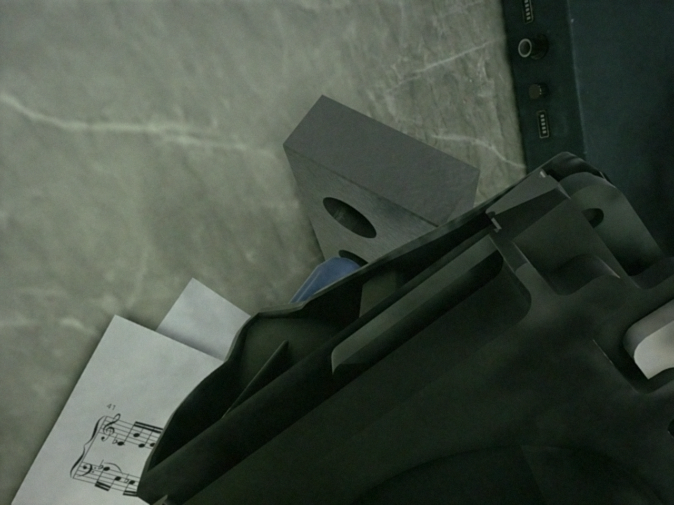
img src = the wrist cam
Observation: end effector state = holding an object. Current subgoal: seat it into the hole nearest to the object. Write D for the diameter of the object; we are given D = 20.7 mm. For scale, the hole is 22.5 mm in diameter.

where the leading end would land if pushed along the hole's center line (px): (376, 236)
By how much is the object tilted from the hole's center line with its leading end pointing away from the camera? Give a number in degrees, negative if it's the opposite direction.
+2
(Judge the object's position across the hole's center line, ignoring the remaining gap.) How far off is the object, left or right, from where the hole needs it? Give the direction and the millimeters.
11.3 mm right
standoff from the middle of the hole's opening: 13.8 mm
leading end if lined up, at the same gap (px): (327, 249)
